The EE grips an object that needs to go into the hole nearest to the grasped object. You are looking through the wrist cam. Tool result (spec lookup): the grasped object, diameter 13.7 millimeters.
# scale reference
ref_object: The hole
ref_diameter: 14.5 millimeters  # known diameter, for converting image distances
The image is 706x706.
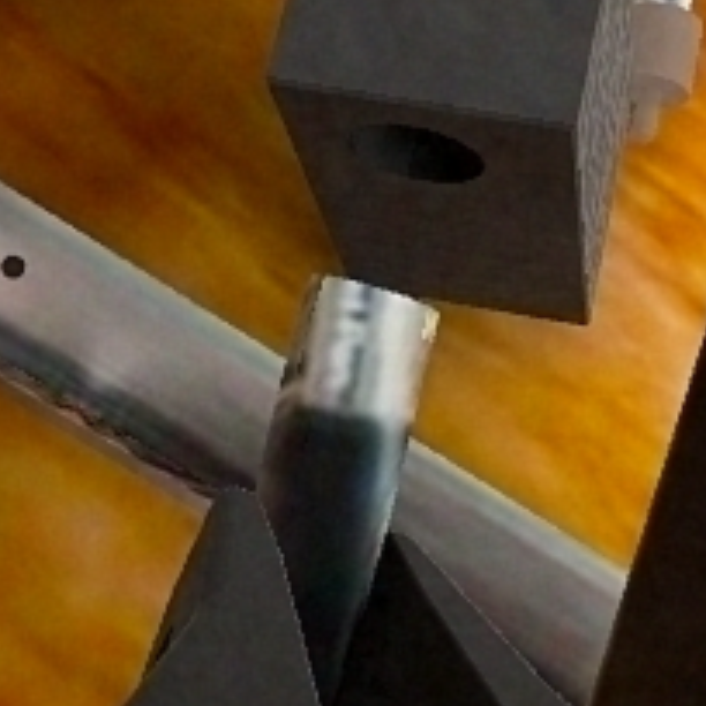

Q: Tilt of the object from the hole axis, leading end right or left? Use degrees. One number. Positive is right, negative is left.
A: 1

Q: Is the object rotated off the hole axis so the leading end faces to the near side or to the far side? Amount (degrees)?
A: 10° to the near side

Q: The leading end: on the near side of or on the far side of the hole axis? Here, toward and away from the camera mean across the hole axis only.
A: far side

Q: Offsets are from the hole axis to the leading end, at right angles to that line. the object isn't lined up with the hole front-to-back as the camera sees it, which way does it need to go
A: forward, toward the camera

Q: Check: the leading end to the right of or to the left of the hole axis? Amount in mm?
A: 0.8 mm left
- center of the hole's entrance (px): (415, 153)
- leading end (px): (374, 292)
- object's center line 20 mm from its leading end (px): (322, 494)
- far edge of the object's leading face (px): (373, 300)
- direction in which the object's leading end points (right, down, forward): [0.25, -0.95, 0.20]
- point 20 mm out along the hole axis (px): (371, 343)
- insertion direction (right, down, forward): [0.21, -0.90, 0.38]
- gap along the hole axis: 14.3 mm
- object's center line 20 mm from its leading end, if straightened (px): (328, 491)
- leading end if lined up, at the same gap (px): (383, 287)
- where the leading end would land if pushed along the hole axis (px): (405, 160)
